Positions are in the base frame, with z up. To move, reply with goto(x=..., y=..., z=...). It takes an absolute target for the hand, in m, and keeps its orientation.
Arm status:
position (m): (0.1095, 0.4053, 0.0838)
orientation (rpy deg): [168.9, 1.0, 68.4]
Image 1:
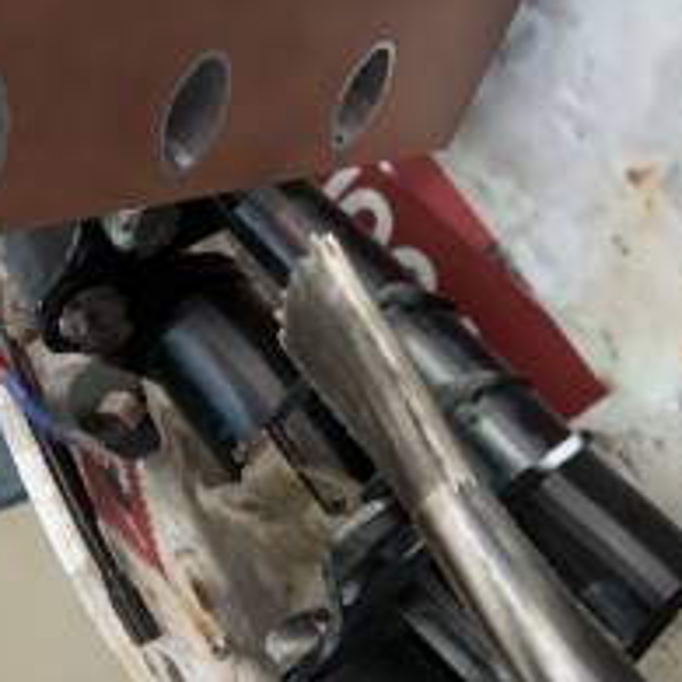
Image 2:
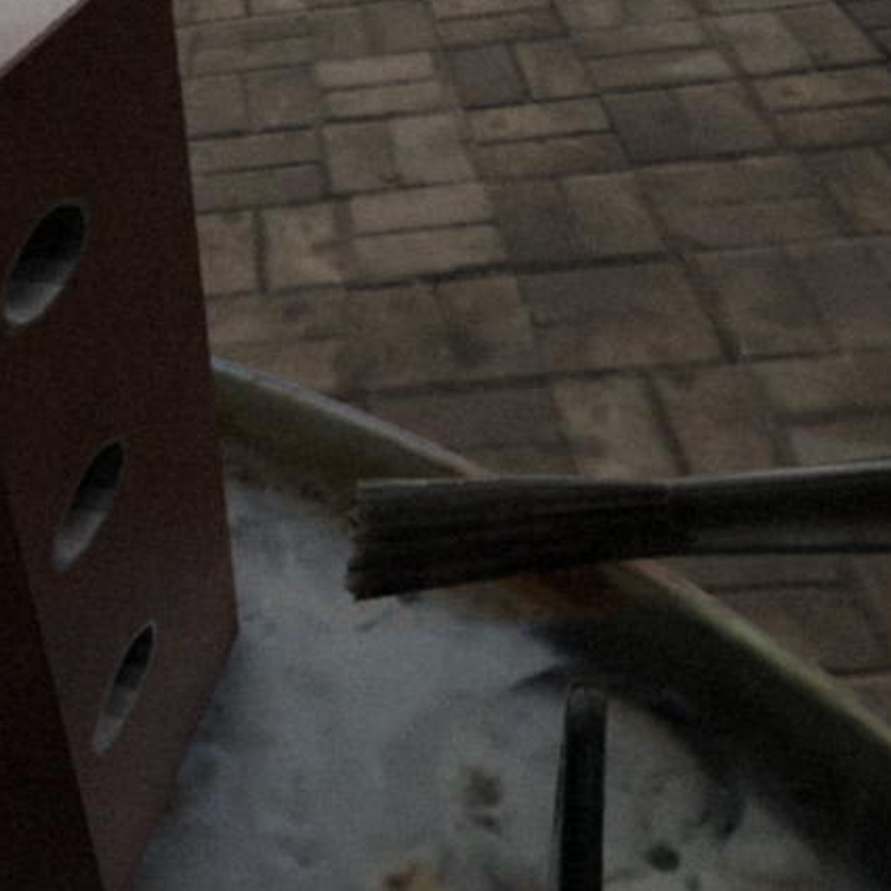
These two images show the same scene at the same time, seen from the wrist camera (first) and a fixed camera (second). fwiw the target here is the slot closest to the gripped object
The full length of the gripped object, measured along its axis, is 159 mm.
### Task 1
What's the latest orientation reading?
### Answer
[168.9, 1.0, 68.4]
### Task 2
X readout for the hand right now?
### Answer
0.1095 m
